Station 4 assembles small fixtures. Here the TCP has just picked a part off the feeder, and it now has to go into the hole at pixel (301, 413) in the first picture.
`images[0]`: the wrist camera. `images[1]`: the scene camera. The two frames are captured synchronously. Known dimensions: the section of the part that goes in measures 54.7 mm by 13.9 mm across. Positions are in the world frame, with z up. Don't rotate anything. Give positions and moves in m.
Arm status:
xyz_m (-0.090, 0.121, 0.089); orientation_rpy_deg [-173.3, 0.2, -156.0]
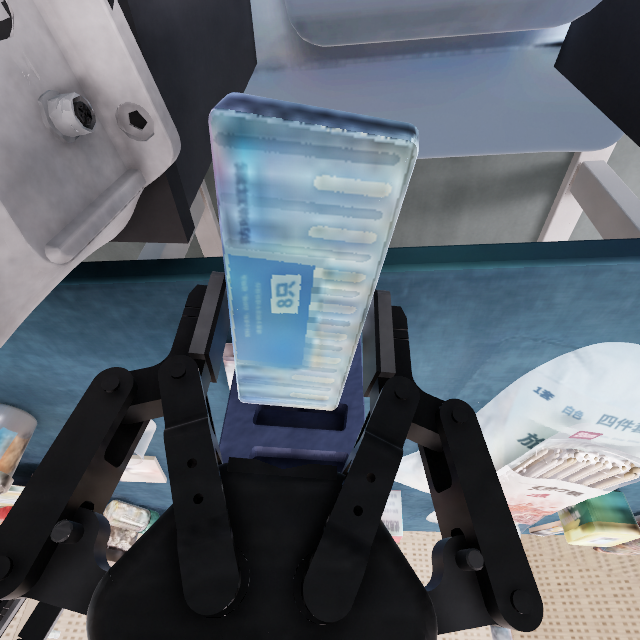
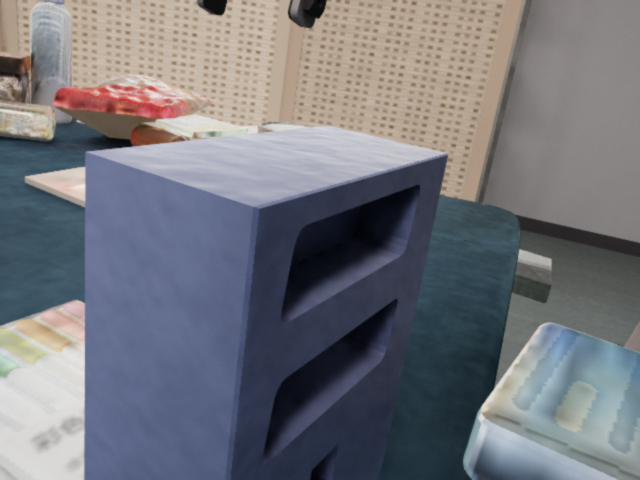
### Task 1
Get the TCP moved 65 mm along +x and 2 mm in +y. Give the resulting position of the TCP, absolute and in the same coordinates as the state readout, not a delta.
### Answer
(-0.025, 0.123, 0.089)
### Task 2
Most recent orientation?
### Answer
[-173.3, 0.2, -156.0]
